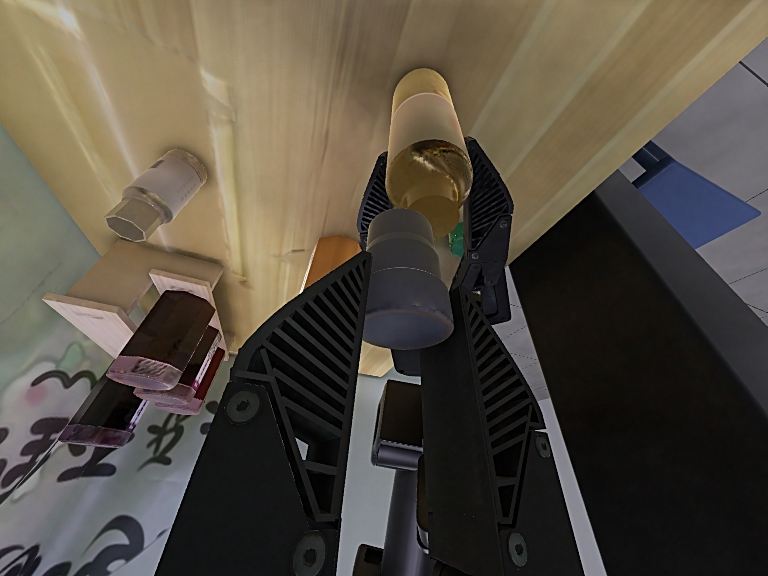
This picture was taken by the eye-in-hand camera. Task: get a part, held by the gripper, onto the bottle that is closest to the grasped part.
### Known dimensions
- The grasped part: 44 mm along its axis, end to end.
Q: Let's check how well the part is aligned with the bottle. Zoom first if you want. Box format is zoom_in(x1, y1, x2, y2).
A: zoom_in(260, 150, 480, 370)
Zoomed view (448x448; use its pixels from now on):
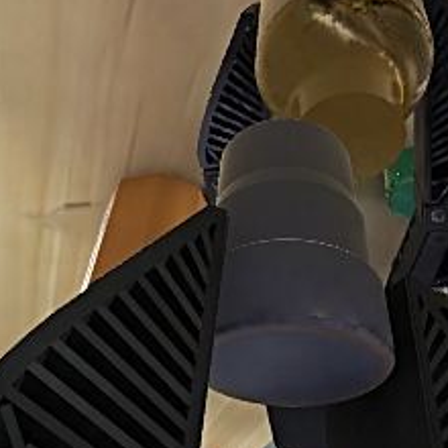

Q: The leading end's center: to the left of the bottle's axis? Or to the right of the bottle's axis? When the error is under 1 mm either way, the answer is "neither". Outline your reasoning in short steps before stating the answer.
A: Leading end at (285, 170), bottle at (349, 140)
Gap along the axis ≈ 14.6 mm
Pushed straight on, it lands at (286, 125)
Its miss has a component of 62.6 px to the left
Scale that way ≈ 4.53 px/mm
Offset = 62.6 / 4.53 = 13.8 mm
Answer: left

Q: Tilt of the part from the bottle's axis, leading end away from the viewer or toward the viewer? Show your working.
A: If it were straight, the part would be seen about 41° from end-on
It's seen about 45° from end-on
Its rear end leans 45 - 41 = 4° away from the viewer, so its leading end points toward the viewer
Answer: toward

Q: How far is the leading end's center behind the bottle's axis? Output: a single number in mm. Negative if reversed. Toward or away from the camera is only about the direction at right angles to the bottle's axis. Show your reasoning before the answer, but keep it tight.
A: Leading end at (285, 170), bottle at (349, 140)
Gap along the axis ≈ 14.6 mm
Pushed straight on, it lands at (286, 125)
Its miss has a component of 19.1 px toward the viewer
Scale that way ≈ 3.71 px/mm
Offset = 19.1 / 3.71 = 5.1 mm
Answer: -5.1

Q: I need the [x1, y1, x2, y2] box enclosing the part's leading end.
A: [220, 116, 350, 213]

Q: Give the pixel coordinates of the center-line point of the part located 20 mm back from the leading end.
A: (285, 248)

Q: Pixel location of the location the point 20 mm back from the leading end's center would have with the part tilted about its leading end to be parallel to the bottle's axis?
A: (283, 243)
